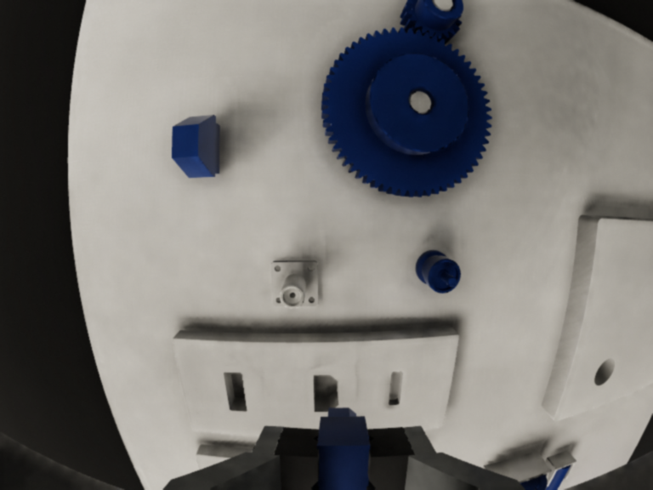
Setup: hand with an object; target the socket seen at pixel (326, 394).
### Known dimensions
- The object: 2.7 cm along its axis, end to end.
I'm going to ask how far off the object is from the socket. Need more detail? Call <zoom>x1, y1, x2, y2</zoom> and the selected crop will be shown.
<zoom>250, 260, 480, 490</zoom>
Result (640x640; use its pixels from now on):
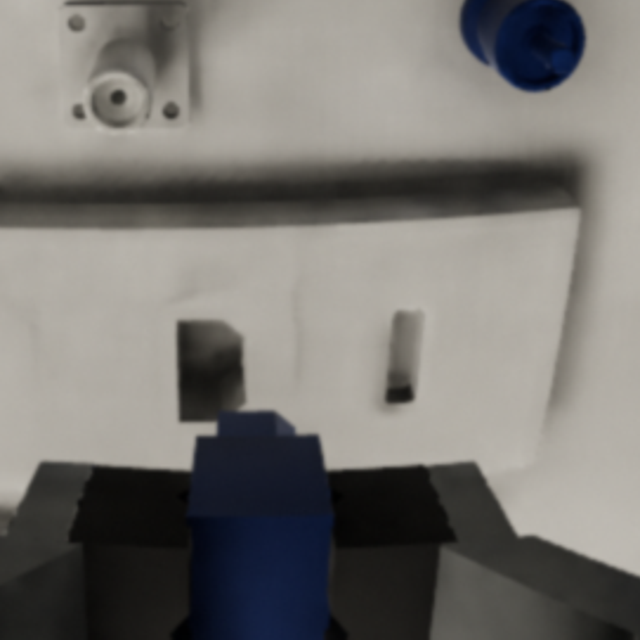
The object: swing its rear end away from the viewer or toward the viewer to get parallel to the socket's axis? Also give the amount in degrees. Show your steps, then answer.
Leading end at (256, 477)
20 mm back along its center line: (258, 576)
If it were straight, that would be at (271, 612)
The difference has a component of 32.9 px toward the viewer
At about 6.69 px/mm, that's 32.9 / 6.69 = 4.9 mm
Its rear end leans asin(4.9 / 20) = 14° that way, so its leading end points away from the viewer
=> Away, 14°
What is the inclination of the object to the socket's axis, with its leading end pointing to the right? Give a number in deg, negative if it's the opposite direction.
3
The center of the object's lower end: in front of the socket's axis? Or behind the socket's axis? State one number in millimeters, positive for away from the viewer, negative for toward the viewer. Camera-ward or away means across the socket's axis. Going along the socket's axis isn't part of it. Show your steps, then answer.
Leading end at (256, 477), socket at (212, 373)
Gap along the axis ≈ 34.9 mm
Pushed straight in, it lands at (238, 314)
Its miss has a component of 56.8 px toward the viewer
Scale that way ≈ 5.66 px/mm
Offset = 56.8 / 5.66 = 10.0 mm
=> -10.0
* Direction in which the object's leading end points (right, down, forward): [0.03, 0.07, 1.00]
